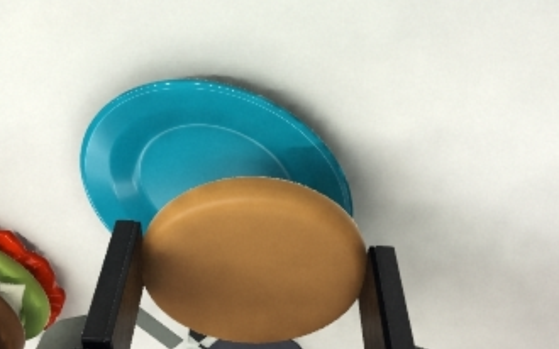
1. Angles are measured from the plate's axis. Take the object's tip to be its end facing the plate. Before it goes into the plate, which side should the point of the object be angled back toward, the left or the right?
It should be angled back toward the right.
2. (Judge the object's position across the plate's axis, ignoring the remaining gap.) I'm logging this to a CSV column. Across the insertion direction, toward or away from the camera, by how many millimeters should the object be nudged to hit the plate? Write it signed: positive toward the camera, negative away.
-16
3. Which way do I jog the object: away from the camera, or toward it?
away
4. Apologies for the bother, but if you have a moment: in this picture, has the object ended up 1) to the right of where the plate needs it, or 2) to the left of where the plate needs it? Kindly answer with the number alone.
1
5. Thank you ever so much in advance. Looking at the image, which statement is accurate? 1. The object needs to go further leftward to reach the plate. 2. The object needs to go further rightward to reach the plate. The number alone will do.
1
